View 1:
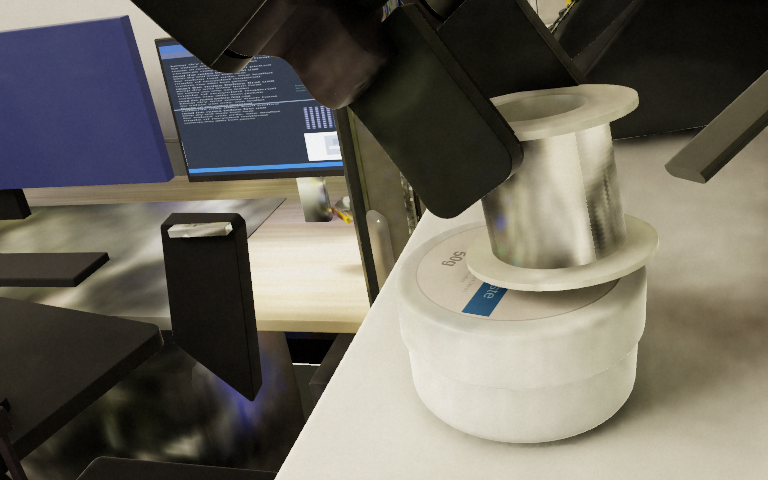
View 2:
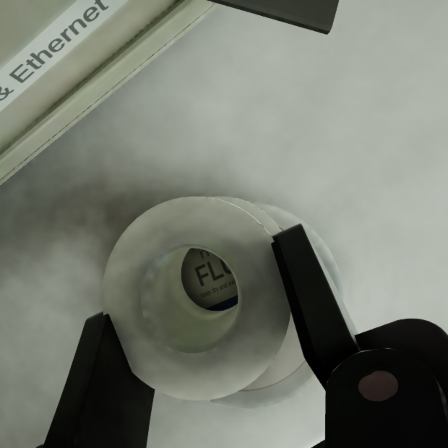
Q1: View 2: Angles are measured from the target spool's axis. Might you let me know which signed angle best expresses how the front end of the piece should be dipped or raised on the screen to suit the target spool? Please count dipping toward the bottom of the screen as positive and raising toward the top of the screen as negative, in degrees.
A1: +7°
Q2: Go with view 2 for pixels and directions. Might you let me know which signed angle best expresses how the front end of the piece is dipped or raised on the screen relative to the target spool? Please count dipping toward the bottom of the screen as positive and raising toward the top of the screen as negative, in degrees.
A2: -7°
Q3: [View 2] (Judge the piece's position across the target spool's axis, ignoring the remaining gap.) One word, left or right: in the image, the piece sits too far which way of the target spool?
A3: left
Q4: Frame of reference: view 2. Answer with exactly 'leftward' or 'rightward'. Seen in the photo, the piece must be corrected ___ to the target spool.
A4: rightward
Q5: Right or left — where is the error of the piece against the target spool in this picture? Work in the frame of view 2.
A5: Left
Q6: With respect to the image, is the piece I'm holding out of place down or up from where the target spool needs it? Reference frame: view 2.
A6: up
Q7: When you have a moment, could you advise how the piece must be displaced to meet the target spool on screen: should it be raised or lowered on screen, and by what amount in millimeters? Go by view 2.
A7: Lowered, 8.3 mm
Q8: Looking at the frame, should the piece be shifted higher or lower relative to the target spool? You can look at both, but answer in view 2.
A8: Lower
